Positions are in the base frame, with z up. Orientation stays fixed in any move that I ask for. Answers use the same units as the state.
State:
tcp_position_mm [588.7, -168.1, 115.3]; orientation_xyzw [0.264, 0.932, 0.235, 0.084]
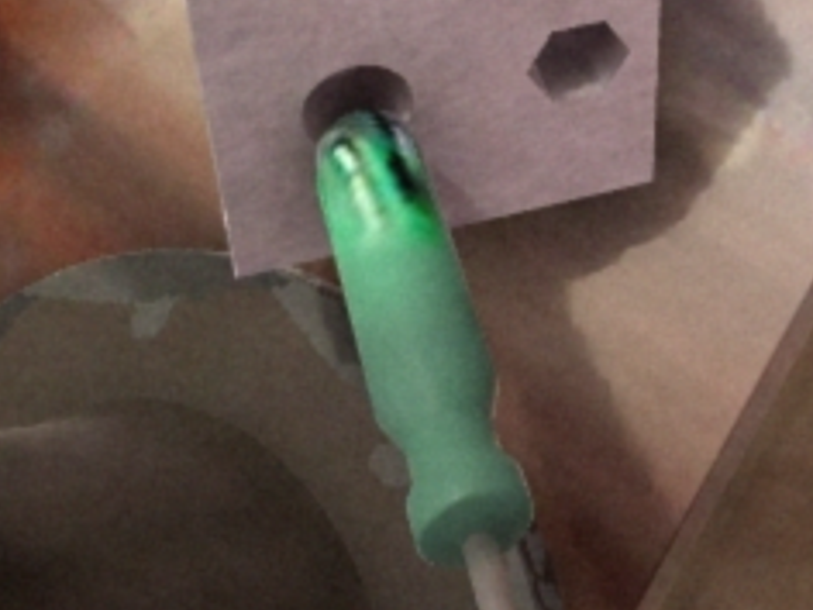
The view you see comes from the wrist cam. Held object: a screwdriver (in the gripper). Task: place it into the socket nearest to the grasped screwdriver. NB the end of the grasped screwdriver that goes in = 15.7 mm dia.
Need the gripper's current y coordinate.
-168.1
